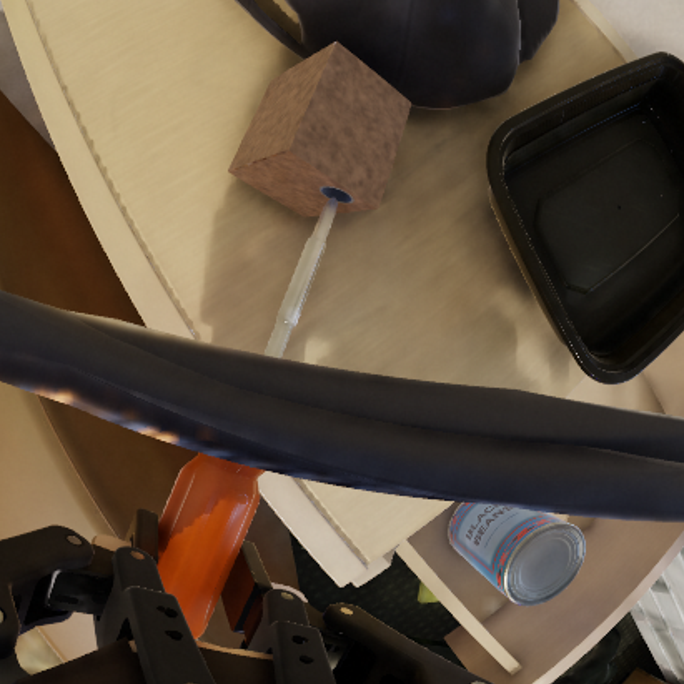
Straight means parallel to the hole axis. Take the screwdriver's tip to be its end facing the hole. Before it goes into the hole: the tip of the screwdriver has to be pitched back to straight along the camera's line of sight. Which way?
Toward the lens

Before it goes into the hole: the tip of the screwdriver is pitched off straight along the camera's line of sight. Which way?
Away from the lens

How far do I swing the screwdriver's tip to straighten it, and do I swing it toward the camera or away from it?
8°, toward the camera
